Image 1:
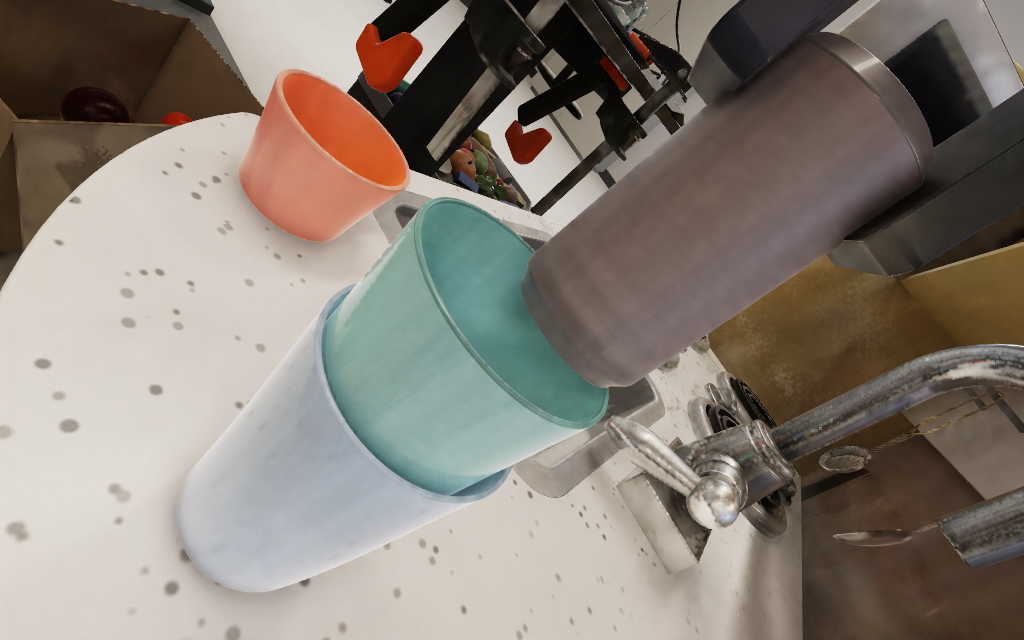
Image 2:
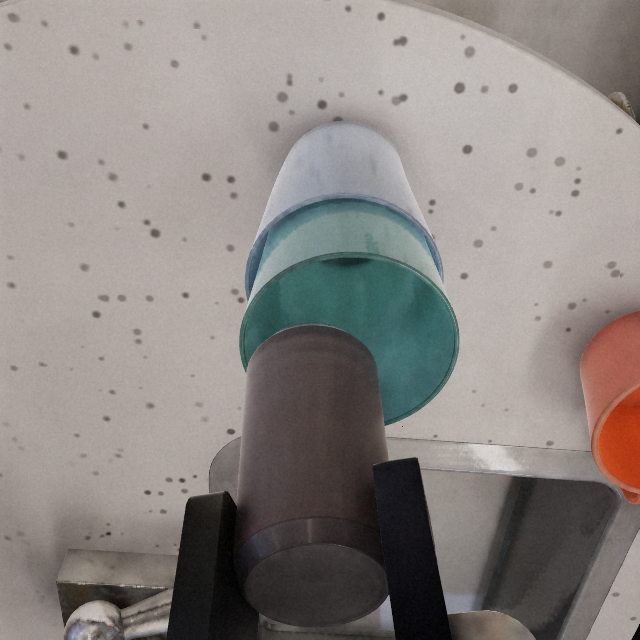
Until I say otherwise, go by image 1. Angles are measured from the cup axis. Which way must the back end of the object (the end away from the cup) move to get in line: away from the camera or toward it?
Toward it
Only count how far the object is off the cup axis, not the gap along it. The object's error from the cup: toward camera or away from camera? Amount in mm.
Away from camera, 1 mm.
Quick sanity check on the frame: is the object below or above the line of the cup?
Below
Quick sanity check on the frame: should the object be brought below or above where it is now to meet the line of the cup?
Above
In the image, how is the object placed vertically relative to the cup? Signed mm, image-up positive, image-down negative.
-8 mm
